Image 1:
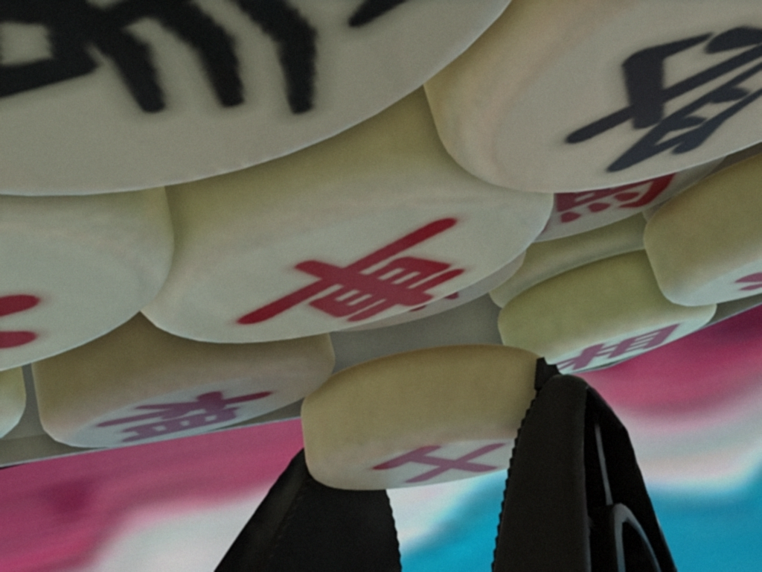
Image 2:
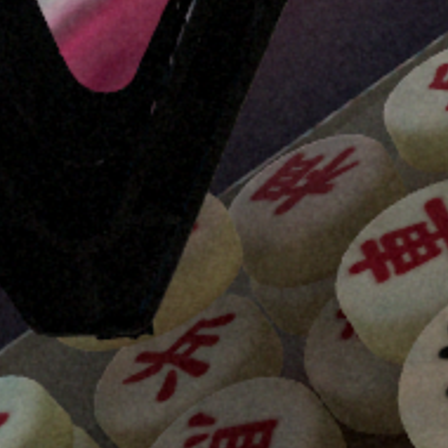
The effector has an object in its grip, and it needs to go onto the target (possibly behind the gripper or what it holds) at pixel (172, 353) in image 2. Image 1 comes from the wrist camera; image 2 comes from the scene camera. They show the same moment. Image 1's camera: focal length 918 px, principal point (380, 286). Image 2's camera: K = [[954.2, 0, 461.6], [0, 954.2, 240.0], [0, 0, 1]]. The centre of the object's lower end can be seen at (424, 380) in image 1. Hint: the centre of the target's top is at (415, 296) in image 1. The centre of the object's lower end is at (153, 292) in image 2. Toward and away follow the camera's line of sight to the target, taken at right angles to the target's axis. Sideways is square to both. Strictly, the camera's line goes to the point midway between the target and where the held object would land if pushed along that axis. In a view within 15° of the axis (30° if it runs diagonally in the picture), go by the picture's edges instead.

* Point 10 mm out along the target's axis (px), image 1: (440, 382)
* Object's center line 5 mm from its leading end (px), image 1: (431, 426)
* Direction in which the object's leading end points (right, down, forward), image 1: [-0.14, -0.92, 0.36]
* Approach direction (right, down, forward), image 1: [-0.26, -0.93, 0.26]
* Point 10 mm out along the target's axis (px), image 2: (130, 302)
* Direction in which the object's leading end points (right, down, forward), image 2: [0.26, 0.83, 0.50]
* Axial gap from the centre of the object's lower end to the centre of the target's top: 9.8 mm
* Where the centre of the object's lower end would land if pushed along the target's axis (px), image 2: (192, 343)
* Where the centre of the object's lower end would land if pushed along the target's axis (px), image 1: (400, 294)
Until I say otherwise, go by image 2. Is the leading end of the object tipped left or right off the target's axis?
Left
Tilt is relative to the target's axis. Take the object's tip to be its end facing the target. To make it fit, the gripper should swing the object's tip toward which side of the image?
Right
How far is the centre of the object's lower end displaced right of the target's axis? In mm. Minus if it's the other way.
3.0
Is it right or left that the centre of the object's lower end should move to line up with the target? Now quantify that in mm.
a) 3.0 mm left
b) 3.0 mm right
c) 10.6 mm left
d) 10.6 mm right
a
